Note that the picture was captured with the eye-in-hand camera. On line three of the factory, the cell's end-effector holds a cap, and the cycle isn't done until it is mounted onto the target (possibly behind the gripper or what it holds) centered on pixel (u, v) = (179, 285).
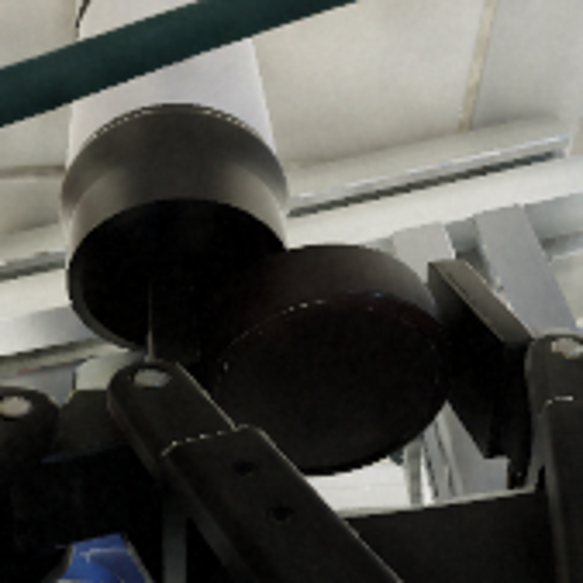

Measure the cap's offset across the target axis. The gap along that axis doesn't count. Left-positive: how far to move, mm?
22.8 mm
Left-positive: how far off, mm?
-22.8 mm
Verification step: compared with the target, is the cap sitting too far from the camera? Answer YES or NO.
YES
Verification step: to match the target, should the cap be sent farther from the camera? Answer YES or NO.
NO
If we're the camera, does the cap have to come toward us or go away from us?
toward us
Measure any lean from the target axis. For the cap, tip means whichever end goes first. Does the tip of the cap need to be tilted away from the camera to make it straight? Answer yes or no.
no
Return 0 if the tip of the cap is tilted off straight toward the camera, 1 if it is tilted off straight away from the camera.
1
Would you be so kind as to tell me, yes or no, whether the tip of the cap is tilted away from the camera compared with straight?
Yes
